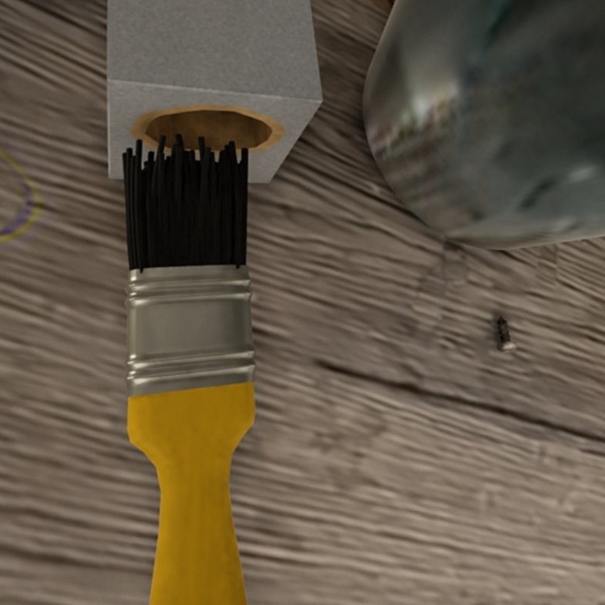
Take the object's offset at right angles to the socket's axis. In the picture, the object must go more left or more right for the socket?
More right

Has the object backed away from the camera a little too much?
No

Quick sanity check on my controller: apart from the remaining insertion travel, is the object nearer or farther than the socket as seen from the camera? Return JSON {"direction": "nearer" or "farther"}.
{"direction": "nearer"}

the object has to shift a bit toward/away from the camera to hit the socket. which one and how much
away, 3.6 mm
